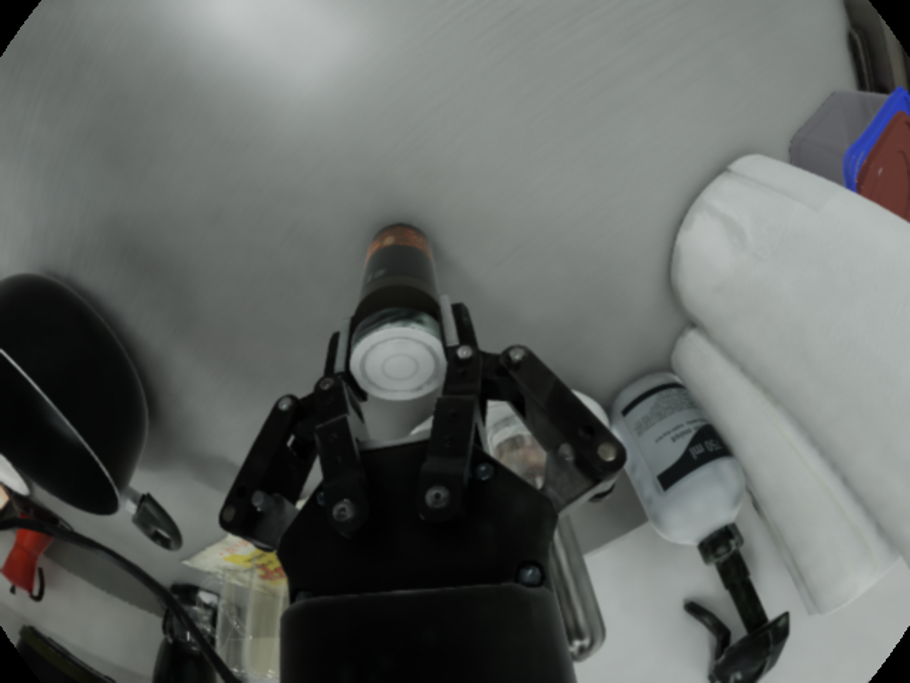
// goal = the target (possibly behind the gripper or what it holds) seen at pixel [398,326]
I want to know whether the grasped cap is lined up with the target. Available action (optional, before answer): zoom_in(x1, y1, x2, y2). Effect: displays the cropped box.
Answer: zoom_in(310, 260, 470, 420)
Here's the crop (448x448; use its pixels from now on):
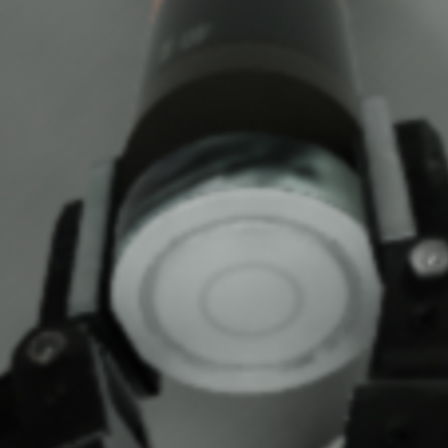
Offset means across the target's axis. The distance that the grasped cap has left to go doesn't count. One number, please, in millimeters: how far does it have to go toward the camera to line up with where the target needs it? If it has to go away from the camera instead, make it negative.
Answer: +4.8 mm
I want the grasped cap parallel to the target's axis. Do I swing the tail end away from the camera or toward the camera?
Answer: Toward
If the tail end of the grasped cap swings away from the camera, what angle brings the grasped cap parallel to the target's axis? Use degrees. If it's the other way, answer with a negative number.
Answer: -5
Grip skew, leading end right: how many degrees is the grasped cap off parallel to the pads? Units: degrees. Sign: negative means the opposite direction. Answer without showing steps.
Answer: -1
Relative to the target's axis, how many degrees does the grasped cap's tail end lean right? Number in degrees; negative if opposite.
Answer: 2
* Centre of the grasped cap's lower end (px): (248, 241)
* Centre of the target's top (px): (247, 185)
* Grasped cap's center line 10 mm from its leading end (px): (250, 288)
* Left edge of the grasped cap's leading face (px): (116, 244)
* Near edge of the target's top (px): (249, 68)
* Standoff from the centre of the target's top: 8.1 mm
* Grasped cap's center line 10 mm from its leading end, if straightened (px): (248, 283)
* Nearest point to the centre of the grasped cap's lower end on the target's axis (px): (247, 215)
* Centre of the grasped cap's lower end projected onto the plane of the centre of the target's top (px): (248, 211)
